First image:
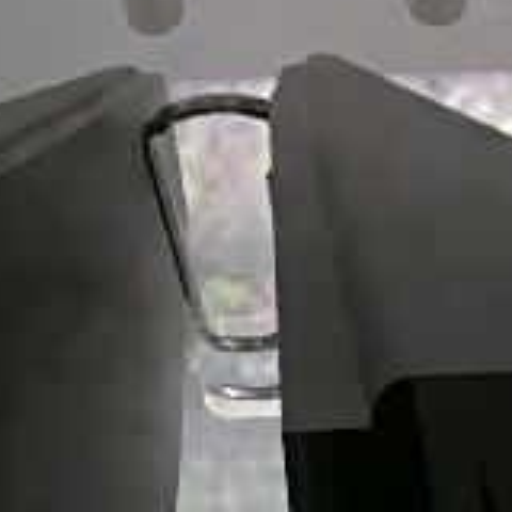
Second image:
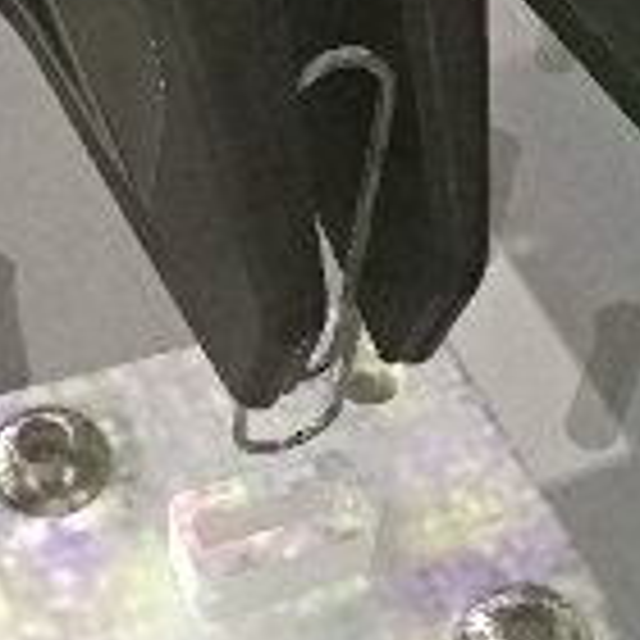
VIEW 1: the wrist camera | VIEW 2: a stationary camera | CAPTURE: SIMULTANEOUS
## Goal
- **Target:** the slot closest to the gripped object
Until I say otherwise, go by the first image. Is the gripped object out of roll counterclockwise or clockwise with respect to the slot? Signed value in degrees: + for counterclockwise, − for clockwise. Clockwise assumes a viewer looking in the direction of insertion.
1

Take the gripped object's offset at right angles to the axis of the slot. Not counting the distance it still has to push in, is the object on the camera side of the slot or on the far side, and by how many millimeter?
On the camera side, 3.9 mm.

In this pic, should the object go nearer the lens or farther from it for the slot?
Farther

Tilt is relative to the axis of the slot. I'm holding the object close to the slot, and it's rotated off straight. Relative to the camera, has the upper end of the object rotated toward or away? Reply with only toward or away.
away

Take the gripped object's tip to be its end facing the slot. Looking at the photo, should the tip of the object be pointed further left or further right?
It should be pointed further left.

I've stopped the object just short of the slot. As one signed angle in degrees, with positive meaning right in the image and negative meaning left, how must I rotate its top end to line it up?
2°
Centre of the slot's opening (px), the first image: (301, 328)
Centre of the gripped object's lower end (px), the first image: (265, 396)
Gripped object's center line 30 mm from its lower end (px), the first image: (213, 155)
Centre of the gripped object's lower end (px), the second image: (283, 448)
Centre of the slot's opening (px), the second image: (273, 512)
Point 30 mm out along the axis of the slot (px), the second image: (290, 178)
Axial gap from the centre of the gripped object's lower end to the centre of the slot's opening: 0.7 mm
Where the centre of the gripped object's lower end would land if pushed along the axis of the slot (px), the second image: (283, 453)
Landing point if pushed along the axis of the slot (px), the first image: (265, 399)

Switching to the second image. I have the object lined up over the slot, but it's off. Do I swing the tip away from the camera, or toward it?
Toward the camera.

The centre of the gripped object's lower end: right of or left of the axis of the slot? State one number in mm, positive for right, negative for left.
0.4

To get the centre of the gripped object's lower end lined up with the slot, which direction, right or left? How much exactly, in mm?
Left, 0.4 mm
